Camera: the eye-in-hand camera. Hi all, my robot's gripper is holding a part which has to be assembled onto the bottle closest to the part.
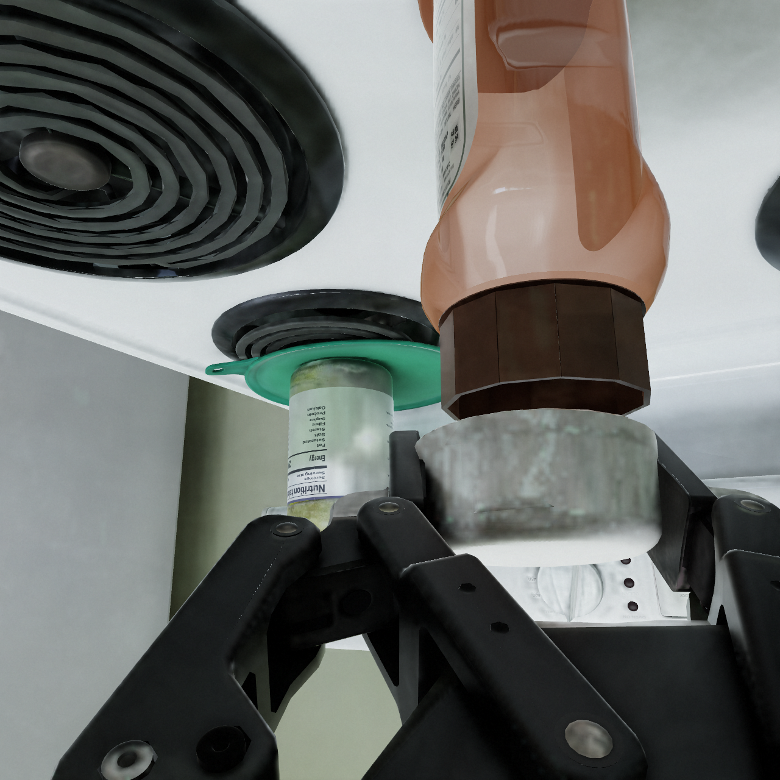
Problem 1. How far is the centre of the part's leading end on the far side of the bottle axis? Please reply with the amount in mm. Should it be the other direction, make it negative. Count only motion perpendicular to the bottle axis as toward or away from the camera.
0.1
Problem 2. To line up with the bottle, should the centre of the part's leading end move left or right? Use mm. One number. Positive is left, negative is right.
-3.6
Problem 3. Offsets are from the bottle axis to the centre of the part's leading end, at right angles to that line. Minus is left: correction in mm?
3.6 mm
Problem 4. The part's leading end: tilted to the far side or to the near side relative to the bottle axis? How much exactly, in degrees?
6° to the far side
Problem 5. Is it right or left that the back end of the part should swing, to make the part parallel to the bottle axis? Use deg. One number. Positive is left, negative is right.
1
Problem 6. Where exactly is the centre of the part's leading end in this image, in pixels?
[530, 448]
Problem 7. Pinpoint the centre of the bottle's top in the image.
[544, 407]
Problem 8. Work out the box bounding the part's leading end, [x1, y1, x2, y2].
[413, 407, 655, 477]
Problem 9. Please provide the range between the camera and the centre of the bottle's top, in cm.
15.9 cm
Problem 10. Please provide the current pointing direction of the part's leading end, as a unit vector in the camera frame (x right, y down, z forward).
[0.01, -0.93, 0.37]
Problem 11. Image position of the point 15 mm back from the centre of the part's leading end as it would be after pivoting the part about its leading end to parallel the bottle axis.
[534, 513]
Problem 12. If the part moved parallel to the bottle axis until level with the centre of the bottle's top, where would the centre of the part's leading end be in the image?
[528, 408]
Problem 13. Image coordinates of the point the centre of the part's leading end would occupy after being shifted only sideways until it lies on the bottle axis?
[546, 447]
